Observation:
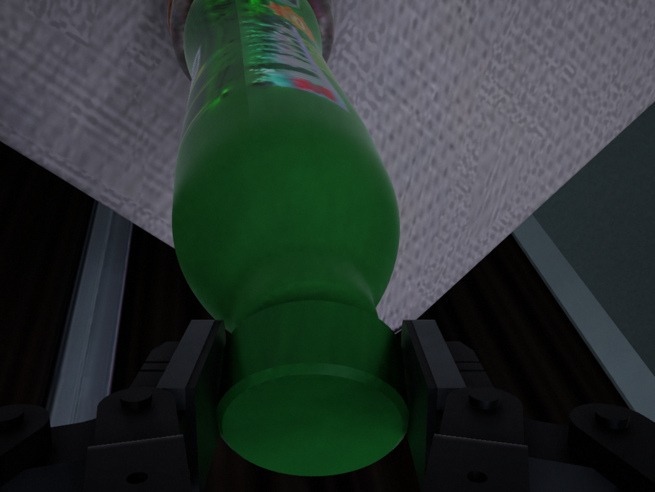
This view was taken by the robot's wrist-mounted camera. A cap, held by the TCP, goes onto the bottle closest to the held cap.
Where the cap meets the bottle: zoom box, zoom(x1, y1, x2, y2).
zoom(200, 232, 460, 492)
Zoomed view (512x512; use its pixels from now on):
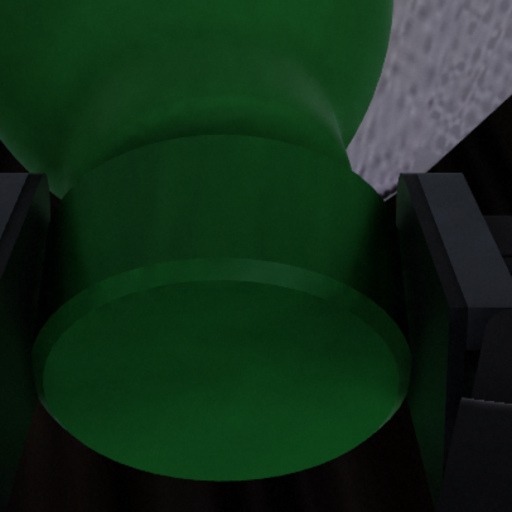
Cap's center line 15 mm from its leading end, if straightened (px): (241, 352)
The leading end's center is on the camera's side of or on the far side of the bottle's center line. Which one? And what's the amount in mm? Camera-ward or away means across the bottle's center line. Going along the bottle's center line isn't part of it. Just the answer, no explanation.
Far side, 0.3 mm
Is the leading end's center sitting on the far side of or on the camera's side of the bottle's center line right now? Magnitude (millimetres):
Far side, 0.3 mm
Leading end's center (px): (223, 255)
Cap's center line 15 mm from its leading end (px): (221, 368)
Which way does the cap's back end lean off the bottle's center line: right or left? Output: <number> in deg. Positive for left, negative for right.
9
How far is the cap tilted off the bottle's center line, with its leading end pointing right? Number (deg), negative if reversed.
9
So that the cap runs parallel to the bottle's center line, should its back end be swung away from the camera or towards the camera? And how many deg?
Towards, 8°
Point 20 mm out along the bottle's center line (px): (239, 350)
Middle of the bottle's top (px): (216, 224)
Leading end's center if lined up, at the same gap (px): (221, 253)
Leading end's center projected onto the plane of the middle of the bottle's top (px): (217, 226)
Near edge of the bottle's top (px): (194, 111)
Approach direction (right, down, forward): [-0.14, -0.54, 0.83]
